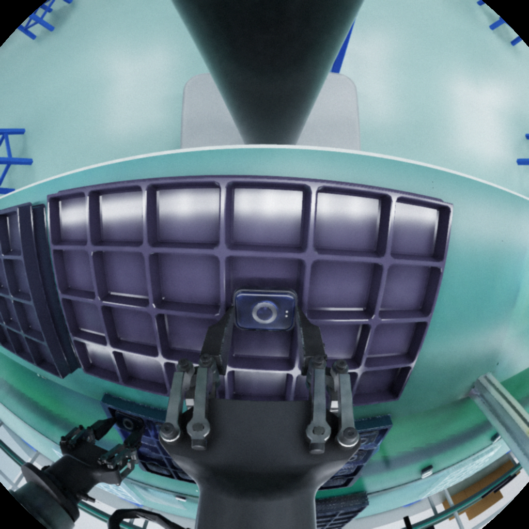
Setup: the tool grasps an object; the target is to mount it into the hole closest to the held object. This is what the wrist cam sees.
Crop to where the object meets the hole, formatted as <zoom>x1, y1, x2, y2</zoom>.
<zoom>210, 220, 370, 380</zoom>
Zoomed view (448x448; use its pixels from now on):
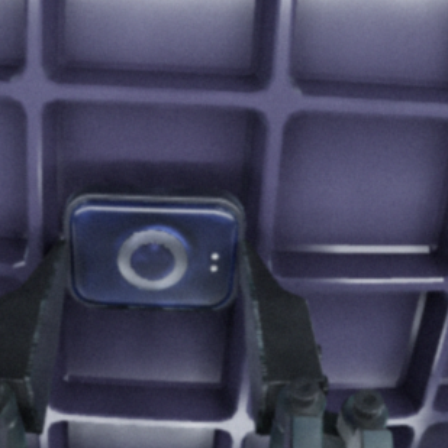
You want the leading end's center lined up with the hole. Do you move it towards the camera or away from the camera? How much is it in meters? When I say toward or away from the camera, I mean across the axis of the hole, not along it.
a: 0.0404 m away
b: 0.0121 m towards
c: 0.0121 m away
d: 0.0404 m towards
b
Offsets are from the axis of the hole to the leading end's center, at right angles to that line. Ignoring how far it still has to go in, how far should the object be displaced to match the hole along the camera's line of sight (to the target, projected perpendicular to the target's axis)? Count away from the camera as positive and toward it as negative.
-12.1 mm
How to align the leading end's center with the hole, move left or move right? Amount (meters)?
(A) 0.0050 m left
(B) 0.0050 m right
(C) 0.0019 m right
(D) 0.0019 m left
D
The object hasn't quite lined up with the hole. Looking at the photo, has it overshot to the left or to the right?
It has overshot to the right.
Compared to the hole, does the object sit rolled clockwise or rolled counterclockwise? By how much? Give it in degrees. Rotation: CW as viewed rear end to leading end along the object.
Counterclockwise, 0.7°
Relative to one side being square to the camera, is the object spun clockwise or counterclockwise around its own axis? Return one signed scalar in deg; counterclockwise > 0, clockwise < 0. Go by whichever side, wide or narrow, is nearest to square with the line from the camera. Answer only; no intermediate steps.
+1.5
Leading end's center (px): (153, 243)
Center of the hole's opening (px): (150, 193)
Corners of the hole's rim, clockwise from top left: (39, 98), (271, 109), (253, 279), (41, 269)
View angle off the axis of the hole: 21.2°
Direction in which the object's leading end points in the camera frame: [0.03, -0.32, 0.95]
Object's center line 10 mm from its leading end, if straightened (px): (152, 258)
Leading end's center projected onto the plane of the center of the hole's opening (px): (154, 230)
